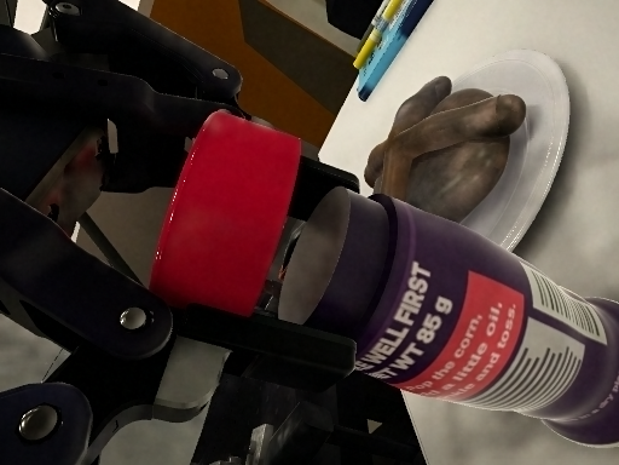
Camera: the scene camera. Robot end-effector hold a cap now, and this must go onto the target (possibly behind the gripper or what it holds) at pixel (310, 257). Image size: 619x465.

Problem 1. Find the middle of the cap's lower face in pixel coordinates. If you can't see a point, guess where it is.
(266, 235)
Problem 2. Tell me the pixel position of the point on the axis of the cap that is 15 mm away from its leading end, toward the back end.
(208, 216)
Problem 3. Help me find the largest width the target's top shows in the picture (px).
159
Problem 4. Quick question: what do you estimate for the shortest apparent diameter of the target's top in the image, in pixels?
45
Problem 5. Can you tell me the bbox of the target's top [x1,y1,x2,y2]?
[278, 186, 349, 334]
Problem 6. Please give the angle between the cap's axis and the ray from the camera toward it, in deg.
84
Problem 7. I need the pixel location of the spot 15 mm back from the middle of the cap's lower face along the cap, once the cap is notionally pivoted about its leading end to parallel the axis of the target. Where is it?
(209, 212)
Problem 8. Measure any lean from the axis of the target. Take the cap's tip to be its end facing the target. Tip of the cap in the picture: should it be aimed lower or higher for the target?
lower
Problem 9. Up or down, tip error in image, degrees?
Up 5°
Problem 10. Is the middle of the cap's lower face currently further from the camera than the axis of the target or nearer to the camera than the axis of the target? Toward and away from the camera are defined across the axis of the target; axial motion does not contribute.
Nearer
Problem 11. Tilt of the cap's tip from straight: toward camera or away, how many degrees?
Toward, 3°
